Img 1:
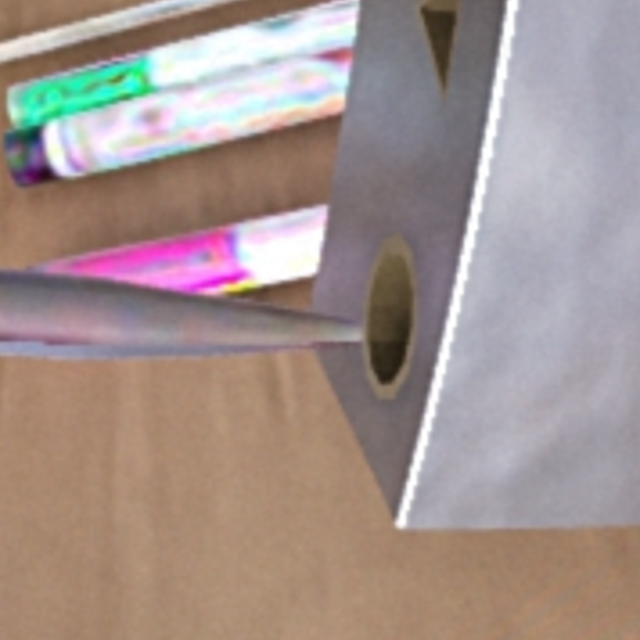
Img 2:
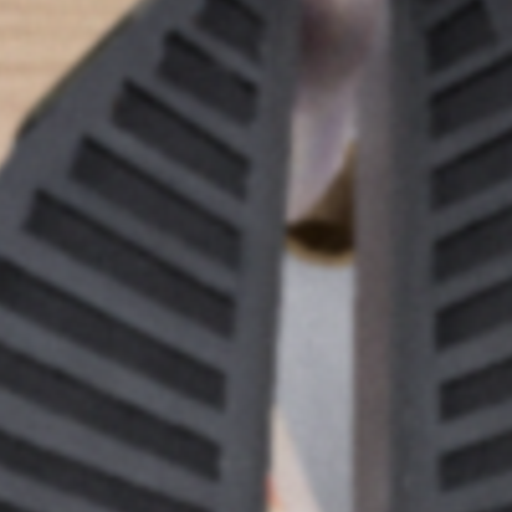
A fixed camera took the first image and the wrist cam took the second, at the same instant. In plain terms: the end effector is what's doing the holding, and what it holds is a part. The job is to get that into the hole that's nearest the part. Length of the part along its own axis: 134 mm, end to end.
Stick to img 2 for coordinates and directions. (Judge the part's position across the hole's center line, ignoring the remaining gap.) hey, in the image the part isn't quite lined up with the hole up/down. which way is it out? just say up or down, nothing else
down
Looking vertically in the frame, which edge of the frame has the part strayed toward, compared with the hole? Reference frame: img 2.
The bottom edge
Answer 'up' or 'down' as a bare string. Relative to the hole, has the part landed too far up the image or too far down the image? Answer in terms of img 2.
down
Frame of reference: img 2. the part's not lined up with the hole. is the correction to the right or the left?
to the right
